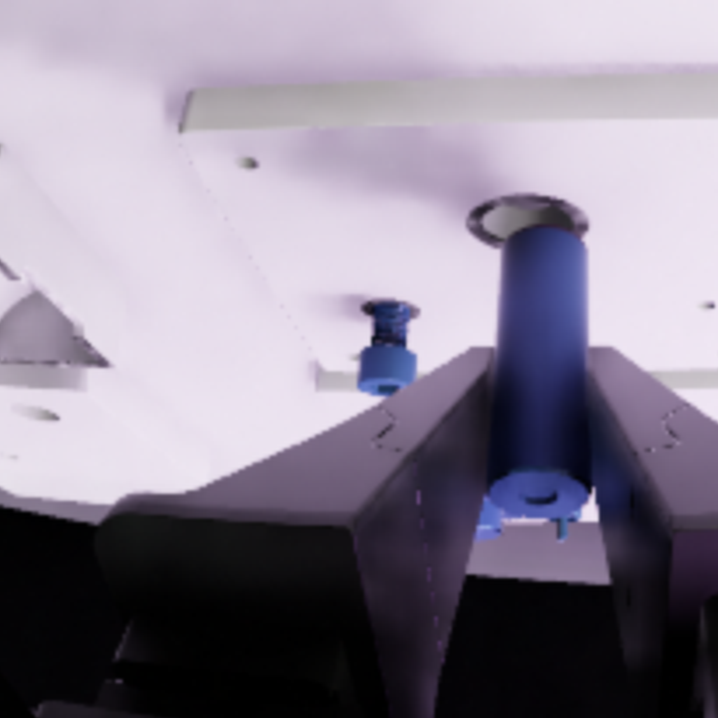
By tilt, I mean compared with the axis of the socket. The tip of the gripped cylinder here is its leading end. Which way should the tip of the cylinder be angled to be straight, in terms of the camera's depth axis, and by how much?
Toward the camera, 16°

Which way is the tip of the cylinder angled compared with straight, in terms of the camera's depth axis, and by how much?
Away from the camera, 16°

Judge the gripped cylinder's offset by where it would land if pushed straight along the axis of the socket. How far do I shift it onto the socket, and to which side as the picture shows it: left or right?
3.1 mm to the left
